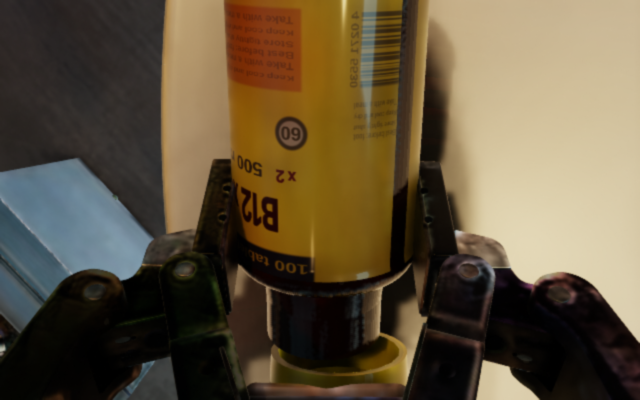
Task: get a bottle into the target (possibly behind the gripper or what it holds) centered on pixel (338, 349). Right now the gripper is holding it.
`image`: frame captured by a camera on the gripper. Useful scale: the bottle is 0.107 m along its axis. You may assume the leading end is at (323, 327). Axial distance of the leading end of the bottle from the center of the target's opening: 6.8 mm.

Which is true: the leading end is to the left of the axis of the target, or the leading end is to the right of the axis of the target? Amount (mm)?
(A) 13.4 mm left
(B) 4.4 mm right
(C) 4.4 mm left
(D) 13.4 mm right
C
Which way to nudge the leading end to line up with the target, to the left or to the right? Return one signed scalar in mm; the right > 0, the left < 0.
4.4
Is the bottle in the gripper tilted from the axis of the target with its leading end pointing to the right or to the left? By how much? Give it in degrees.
1 deg left
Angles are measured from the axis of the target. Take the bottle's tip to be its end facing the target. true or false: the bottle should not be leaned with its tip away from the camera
true
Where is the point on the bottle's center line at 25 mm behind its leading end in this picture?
(324, 250)
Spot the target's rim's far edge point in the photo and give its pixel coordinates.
(338, 329)
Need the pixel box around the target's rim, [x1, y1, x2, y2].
[278, 329, 399, 372]
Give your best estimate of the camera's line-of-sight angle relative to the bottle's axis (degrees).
58
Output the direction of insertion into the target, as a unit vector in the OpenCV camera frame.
[0.01, 0.99, 0.13]
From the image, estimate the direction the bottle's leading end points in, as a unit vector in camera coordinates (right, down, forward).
[-0.01, 0.93, 0.36]
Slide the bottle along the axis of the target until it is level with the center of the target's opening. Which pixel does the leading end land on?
(323, 350)
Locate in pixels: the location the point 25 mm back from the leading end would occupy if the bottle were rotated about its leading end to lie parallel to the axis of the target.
(323, 243)
